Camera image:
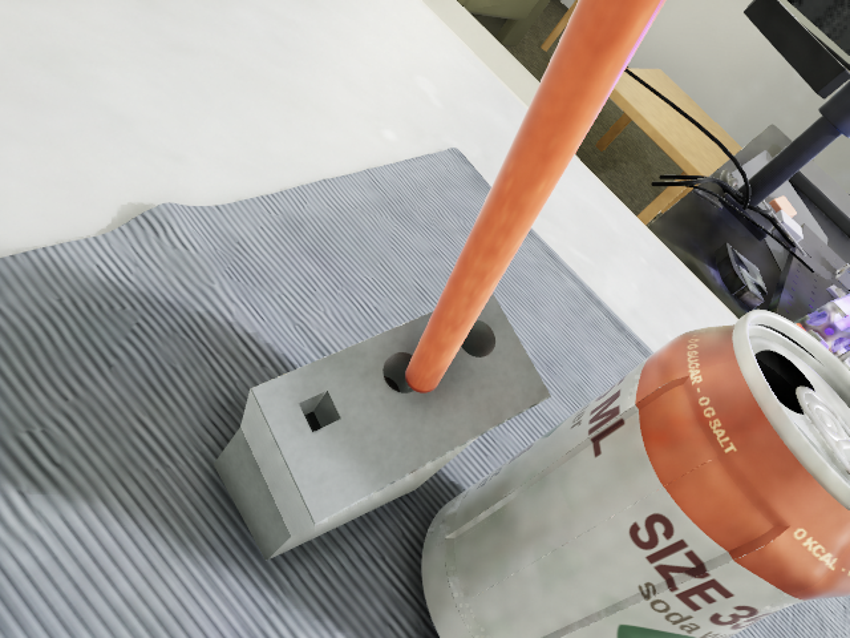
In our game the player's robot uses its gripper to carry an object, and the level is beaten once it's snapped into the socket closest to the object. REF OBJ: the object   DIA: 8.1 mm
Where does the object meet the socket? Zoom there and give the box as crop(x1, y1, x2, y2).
crop(340, 320, 480, 460)
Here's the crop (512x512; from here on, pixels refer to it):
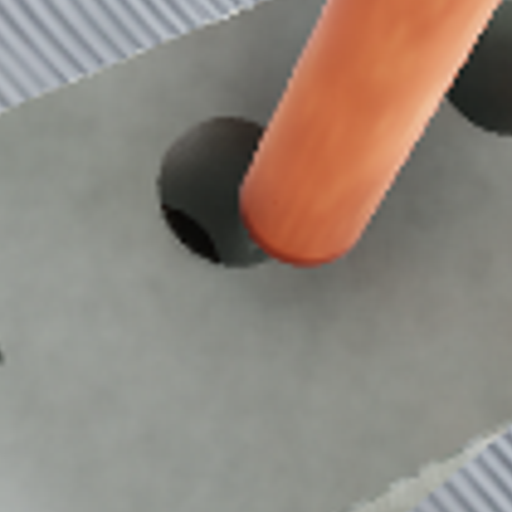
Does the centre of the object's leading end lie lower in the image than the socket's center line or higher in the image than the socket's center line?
lower
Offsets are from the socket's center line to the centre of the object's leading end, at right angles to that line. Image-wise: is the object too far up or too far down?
Too far down
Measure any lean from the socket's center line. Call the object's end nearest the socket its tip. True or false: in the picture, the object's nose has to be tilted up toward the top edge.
True
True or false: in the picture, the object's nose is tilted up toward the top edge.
False
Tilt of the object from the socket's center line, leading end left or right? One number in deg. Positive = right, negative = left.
5
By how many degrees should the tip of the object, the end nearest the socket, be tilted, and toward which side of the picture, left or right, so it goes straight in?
5° to the left
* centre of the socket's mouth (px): (233, 191)
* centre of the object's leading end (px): (299, 210)
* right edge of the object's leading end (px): (361, 214)
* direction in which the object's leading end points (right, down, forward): [-0.22, 0.49, 0.84]
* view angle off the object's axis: 28°
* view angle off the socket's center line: 23°
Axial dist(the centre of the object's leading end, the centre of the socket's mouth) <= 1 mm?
yes
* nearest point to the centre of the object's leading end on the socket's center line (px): (236, 187)
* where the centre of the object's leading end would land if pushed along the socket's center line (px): (296, 214)
